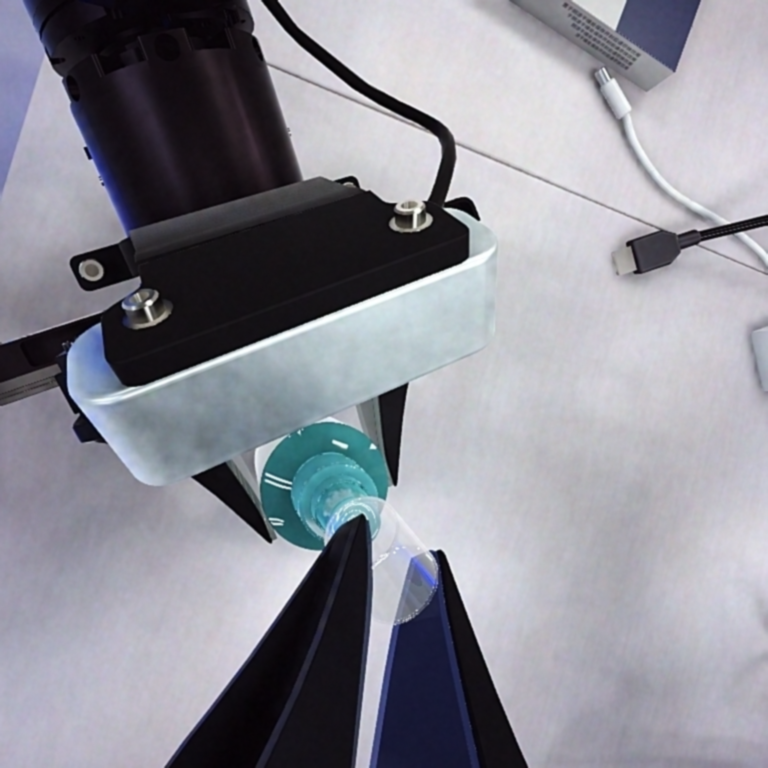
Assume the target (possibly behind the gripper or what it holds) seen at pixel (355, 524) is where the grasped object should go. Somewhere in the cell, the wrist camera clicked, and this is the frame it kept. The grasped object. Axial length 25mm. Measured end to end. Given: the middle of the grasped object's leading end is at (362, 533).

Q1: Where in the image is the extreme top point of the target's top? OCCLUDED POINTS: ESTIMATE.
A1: (355, 496)

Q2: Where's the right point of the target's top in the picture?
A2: (381, 522)

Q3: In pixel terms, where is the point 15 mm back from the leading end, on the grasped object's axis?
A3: (383, 562)

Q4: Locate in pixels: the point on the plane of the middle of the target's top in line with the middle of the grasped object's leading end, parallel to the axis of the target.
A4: (359, 528)

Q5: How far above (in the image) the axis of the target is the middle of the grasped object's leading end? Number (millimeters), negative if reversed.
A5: -1

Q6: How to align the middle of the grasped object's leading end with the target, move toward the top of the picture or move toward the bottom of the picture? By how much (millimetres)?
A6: 1 mm up

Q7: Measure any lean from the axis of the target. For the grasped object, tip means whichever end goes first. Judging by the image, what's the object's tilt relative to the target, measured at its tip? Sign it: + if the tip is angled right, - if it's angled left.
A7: -6.9°

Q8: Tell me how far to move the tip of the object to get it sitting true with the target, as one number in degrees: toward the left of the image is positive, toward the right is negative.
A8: -6.9°

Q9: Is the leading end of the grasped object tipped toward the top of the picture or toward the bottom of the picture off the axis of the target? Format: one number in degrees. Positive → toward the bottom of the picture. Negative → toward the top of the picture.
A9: -10.3

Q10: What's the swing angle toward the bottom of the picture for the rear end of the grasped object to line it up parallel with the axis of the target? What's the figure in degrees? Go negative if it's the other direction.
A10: -10.3
